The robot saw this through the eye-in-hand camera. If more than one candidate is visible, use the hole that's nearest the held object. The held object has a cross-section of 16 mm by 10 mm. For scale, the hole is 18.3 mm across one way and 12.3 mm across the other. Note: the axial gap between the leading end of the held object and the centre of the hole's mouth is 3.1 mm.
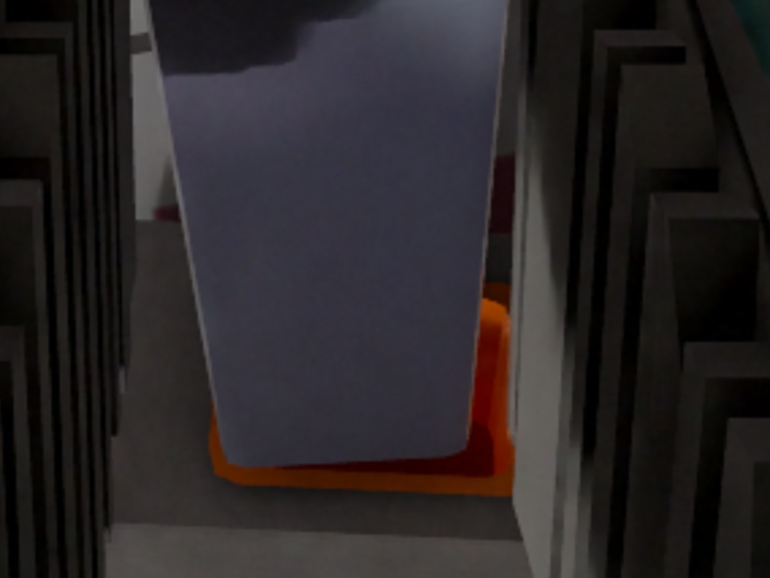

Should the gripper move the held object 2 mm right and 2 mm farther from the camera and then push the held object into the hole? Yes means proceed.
No. Roll the held object 5° clockwise, as seen from its tail end. Then make that move, and guide it straight in.

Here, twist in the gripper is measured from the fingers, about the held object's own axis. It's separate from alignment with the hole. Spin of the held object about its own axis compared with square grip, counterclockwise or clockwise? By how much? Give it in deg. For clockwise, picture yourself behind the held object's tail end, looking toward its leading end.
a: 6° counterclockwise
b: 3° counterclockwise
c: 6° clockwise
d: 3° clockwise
b
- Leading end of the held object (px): (342, 392)
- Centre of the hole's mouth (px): (376, 381)
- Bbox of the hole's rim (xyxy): [233, 289, 514, 478]
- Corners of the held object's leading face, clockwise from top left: (218, 326), (456, 313), (471, 460), (222, 474)
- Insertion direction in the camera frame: [0.04, 0.60, 0.80]
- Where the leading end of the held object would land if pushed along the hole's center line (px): (342, 409)
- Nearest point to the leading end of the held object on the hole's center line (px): (376, 363)
